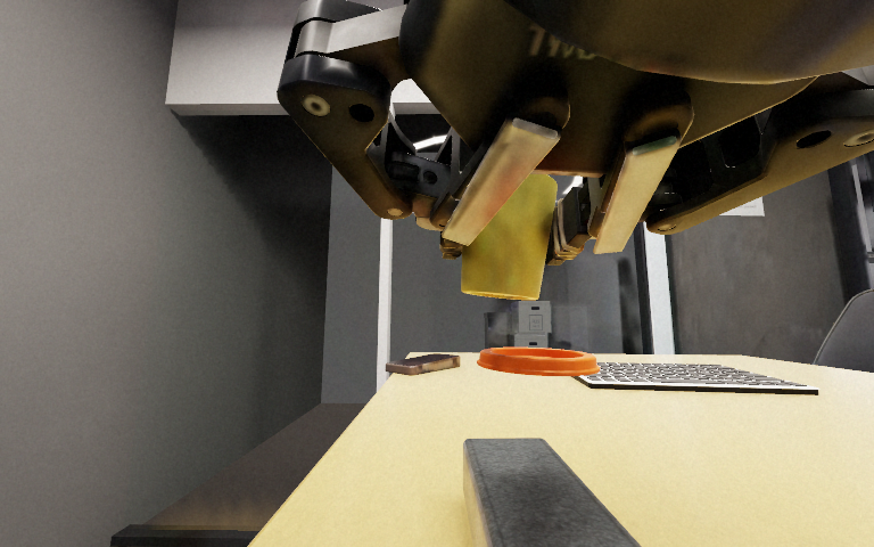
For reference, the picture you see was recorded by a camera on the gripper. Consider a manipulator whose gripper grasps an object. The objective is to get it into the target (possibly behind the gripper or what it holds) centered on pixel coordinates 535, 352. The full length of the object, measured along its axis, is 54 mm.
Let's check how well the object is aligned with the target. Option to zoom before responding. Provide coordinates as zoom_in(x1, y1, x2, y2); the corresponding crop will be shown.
zoom_in(350, 180, 630, 460)
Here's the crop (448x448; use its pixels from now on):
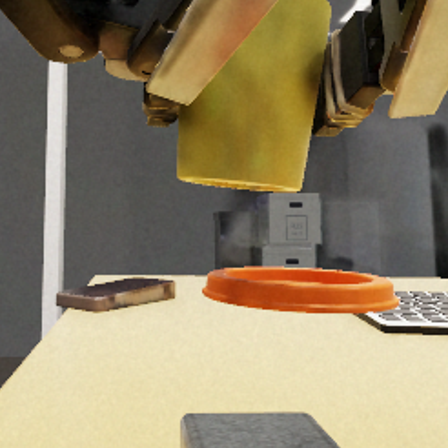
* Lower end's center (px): (237, 185)
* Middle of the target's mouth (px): (296, 275)
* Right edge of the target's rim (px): (372, 278)
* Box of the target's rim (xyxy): [225, 269, 372, 284]
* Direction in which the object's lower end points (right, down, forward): [-0.11, 0.99, -0.11]
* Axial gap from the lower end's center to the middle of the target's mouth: 25.6 mm
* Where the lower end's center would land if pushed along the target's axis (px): (238, 273)
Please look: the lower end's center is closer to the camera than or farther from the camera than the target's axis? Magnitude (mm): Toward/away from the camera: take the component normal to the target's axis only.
Hard to tell from this view: probably between 12.0 mm closer and 6.0 mm farther. I'd look again from closer, or from another side.
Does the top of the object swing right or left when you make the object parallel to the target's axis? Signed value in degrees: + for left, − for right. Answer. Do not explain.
+6
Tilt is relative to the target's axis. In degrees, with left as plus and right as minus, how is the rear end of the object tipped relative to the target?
-6°
